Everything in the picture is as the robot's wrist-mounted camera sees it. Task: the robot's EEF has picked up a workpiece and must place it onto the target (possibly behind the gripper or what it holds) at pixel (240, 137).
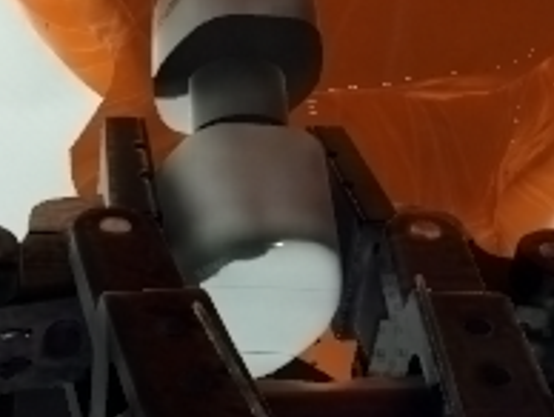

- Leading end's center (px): [230, 211]
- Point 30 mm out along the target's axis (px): [250, 296]
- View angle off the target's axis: 64°
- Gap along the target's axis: 17.4 mm
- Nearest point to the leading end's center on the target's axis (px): [246, 227]
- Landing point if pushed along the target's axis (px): [224, 118]
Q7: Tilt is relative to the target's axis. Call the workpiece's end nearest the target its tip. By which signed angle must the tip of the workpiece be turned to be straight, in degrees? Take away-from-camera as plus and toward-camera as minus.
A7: -13°
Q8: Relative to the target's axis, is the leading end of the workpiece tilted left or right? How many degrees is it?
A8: 2° left
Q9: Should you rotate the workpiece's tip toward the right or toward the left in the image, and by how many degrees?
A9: Toward the right, 2°
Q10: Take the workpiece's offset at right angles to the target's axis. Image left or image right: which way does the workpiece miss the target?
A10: Image left
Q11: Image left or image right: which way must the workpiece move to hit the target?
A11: Image right
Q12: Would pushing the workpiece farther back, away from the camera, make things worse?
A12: No
